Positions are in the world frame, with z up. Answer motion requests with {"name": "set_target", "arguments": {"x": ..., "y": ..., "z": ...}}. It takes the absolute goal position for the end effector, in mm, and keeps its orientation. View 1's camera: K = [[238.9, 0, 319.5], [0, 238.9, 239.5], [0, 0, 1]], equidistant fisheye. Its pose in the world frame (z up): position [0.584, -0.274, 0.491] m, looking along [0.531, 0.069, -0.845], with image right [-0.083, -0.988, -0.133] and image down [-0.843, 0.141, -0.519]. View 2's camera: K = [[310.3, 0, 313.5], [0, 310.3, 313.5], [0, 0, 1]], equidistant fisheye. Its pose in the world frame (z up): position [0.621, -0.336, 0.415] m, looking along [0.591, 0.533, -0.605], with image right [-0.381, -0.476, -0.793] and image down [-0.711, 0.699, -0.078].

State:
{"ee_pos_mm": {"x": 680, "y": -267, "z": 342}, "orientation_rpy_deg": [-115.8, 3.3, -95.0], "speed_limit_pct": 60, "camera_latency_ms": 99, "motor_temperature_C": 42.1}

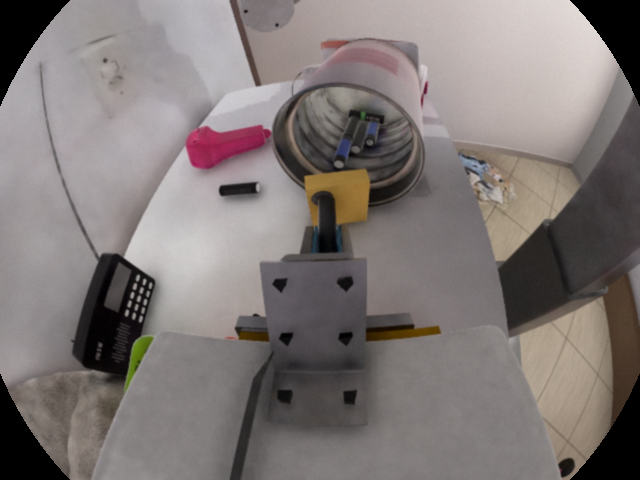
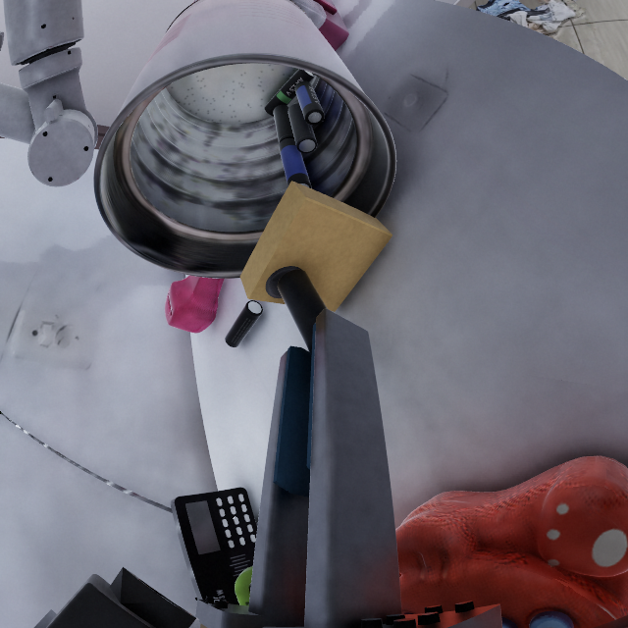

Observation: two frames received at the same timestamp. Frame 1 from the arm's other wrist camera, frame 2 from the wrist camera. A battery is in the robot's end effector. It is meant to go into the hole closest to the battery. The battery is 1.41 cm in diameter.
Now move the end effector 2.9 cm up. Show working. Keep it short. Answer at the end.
Now at {"x": 680, "y": -267, "z": 342}
Move by {"x": 0, "y": 0, "z": 29}
x: 680 + 0 = 680
y: -267 + 0 = -267
z: 342 + 29 = 371
So: {"name": "set_target", "arguments": {"x": 680, "y": -267, "z": 371}}
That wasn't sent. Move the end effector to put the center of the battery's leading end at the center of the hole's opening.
{"name": "set_target", "arguments": {"x": 681, "y": -264, "z": 343}}
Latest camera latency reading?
99 ms
